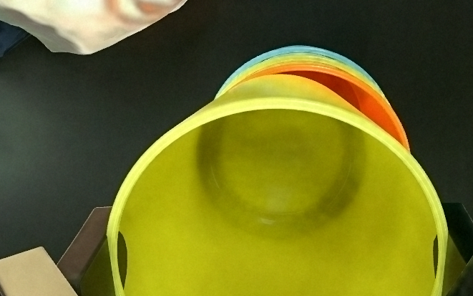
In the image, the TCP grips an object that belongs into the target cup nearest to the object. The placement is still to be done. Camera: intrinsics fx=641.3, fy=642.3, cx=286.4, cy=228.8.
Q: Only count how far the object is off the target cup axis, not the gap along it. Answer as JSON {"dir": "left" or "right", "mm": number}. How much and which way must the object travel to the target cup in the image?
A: {"dir": "right", "mm": 6.9}
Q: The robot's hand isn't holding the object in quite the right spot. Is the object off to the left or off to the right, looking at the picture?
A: It's off to the left.
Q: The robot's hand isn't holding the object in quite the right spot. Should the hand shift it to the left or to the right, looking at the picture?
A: It should shift it to the right.
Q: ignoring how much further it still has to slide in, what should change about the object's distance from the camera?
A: make it farther
